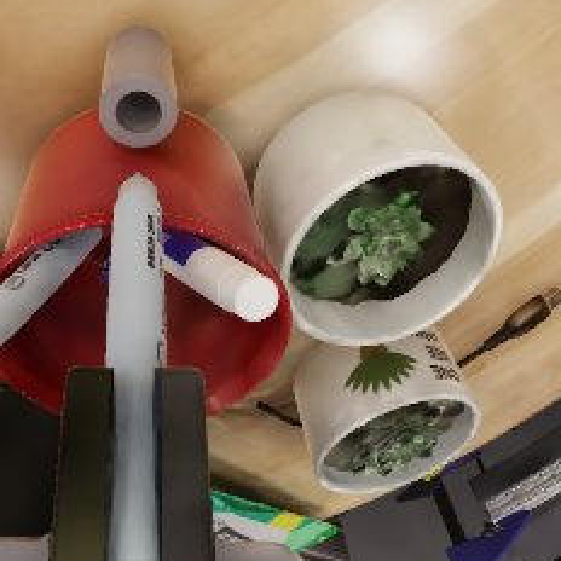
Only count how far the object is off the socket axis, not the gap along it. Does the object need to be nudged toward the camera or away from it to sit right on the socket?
Toward it

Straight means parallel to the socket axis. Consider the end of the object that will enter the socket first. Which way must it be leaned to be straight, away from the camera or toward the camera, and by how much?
Away from the camera, 2°

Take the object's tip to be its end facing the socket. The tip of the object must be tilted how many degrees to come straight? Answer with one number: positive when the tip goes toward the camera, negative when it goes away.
-2°

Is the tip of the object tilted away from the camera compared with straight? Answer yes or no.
no
